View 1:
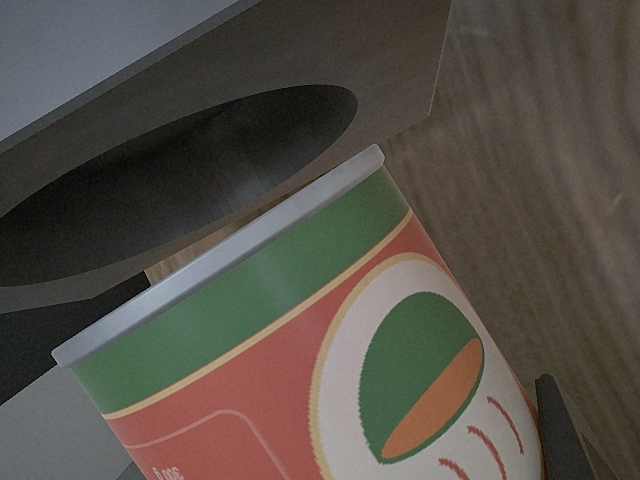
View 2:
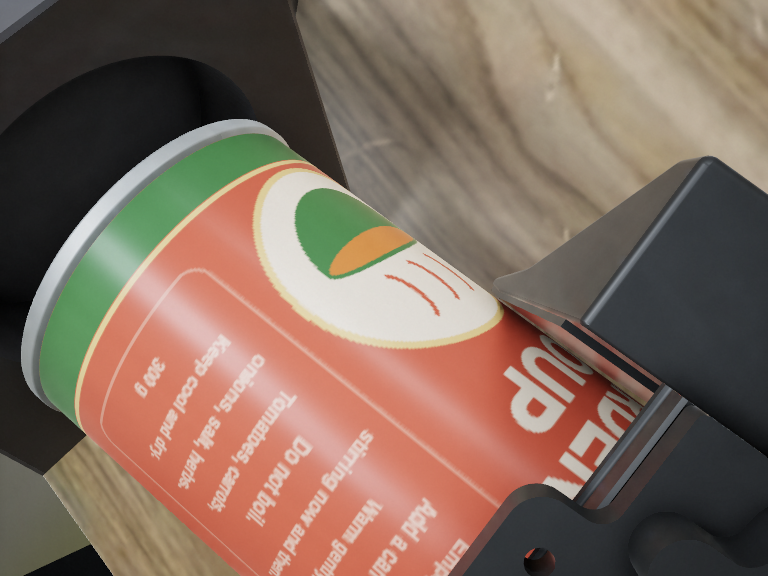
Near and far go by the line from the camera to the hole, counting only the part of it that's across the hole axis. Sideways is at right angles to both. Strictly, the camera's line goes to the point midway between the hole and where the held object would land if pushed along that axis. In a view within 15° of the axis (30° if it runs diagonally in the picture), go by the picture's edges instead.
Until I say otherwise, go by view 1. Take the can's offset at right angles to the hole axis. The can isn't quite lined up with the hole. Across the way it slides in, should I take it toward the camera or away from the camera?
toward
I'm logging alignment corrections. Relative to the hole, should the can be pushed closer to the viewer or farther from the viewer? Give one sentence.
It should be pushed closer to the viewer.
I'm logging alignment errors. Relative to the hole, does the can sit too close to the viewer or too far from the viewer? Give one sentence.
It sits too far from the viewer.
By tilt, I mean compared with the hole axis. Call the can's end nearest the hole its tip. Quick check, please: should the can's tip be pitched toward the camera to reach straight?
No
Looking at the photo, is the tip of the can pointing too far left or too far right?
It's pointing too far left.
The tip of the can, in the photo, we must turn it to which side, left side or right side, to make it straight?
right
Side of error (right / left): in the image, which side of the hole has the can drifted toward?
Right
